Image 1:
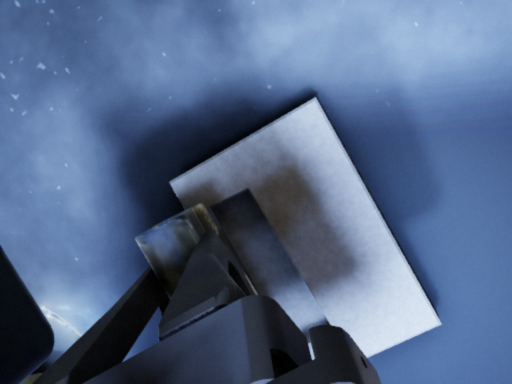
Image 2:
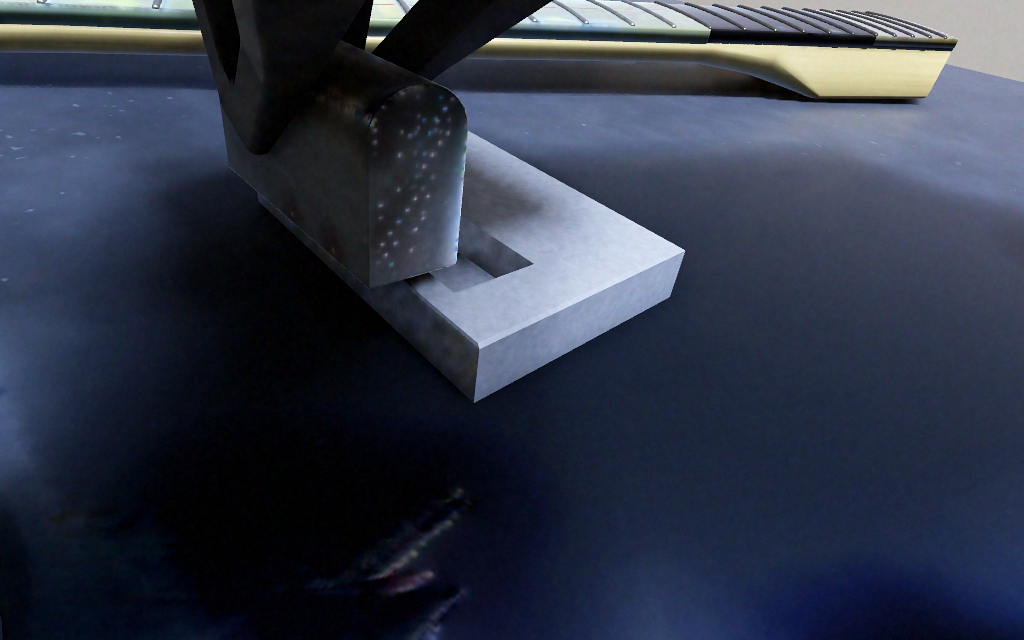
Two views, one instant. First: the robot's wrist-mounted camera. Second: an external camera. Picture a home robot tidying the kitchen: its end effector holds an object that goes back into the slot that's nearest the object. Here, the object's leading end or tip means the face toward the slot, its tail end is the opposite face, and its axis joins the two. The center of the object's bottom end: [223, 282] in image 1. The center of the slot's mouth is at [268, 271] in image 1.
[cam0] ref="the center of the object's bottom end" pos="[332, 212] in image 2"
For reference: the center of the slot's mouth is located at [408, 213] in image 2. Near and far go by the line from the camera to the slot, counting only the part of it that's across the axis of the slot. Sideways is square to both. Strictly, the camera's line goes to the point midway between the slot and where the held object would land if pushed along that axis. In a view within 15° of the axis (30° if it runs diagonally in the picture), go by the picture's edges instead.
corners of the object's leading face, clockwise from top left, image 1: [160, 222], [204, 198], [287, 342], [242, 364]
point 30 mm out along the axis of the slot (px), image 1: [255, 299]
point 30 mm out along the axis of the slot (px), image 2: [409, 82]
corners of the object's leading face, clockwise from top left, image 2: [229, 168], [306, 156], [456, 264], [369, 291]
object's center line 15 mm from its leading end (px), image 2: [330, 146]
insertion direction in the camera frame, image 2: [-0.11, 0.79, 0.61]
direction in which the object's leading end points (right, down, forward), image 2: [-0.13, 0.81, 0.57]
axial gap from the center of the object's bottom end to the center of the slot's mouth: 3 mm
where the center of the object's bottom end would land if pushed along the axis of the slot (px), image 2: [333, 222]
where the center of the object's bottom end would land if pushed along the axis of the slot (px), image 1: [225, 280]
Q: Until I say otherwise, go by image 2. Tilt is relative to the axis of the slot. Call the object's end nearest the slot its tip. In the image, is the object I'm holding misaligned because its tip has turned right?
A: No
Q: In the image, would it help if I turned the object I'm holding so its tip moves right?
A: Yes
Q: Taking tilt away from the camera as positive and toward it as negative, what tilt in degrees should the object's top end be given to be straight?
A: -3°
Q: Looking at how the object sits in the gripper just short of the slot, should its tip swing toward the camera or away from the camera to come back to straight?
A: Its tip should swing 3° away from the camera.
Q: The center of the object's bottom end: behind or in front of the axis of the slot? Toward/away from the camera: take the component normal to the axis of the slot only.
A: in front
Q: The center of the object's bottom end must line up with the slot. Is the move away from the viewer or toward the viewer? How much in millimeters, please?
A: away, 5 mm
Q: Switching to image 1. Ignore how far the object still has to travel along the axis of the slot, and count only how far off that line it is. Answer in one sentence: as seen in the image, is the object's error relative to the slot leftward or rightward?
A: Its error is leftward.
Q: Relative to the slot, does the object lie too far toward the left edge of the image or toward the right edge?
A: It lies too far toward the left edge.
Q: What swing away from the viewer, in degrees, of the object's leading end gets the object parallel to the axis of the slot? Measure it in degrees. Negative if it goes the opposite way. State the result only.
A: -3
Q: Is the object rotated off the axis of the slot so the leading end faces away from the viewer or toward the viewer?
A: away
